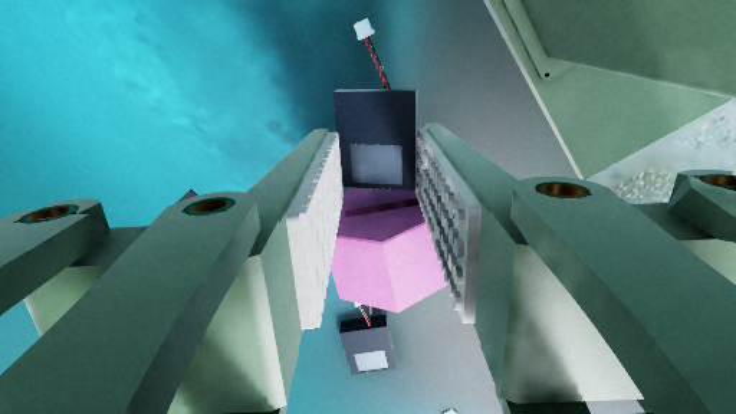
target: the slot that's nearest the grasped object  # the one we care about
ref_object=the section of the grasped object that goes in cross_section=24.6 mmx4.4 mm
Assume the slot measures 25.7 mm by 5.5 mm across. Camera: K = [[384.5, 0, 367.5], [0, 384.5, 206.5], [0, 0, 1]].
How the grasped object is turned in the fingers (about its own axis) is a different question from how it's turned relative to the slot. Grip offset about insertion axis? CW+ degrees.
+15°
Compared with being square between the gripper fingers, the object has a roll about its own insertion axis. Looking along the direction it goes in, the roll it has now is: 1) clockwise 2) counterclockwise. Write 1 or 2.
1
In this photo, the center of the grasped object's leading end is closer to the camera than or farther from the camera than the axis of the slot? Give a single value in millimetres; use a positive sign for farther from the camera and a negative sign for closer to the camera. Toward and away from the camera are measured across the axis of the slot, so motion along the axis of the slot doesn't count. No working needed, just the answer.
+0.2
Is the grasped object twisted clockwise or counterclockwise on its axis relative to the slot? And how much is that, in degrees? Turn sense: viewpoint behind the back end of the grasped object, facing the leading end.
Clockwise, 14 degrees
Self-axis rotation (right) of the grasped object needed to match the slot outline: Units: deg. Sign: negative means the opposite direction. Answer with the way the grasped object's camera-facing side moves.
+14
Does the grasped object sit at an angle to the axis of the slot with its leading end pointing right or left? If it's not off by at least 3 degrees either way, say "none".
Left
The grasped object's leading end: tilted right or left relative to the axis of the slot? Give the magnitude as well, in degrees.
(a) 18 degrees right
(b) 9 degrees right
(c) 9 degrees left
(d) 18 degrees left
c
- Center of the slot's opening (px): [381, 207]
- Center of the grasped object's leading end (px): [378, 186]
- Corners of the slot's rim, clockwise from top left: [344, 210], [418, 197], [420, 204], [343, 218]
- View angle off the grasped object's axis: 68 degrees
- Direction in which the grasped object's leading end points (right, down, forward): [0.05, 0.90, 0.43]
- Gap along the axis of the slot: 7.7 mm
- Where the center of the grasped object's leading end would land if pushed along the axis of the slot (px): [383, 207]
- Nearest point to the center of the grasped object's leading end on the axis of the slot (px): [377, 186]
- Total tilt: 9 degrees
